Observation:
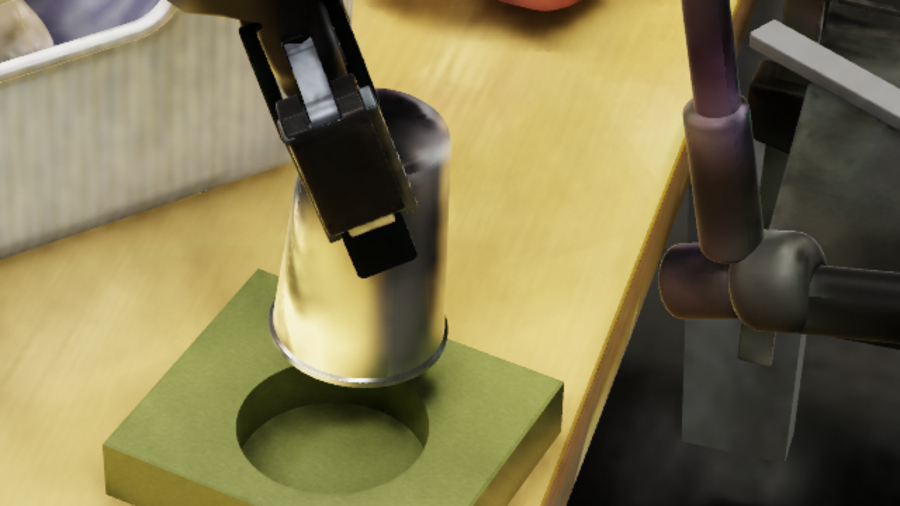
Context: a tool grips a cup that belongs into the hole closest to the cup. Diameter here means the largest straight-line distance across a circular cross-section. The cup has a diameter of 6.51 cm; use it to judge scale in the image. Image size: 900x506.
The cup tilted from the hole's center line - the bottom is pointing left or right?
left

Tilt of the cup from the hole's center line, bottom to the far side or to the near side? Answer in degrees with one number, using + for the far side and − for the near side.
-0.8

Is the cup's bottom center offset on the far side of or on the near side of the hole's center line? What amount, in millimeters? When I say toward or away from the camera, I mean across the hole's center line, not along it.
far side, 18.9 mm

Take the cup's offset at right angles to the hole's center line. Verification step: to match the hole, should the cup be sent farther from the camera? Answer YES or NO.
NO

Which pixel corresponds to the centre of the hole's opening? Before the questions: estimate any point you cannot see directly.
[332, 425]

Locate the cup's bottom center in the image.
[358, 326]

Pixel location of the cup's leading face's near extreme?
[358, 387]

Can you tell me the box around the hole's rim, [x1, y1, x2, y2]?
[236, 360, 429, 494]

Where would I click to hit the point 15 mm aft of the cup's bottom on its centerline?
[361, 295]

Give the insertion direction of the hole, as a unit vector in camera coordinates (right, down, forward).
[-0.02, 0.76, 0.65]

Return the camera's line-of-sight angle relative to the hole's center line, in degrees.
46.1°

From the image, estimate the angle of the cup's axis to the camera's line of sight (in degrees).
48.8°

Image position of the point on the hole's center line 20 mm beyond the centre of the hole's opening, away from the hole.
[332, 385]

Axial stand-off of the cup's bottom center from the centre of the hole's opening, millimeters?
31.3 mm

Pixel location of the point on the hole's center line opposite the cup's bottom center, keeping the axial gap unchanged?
[332, 362]

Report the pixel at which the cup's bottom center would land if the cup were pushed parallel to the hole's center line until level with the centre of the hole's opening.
[358, 390]
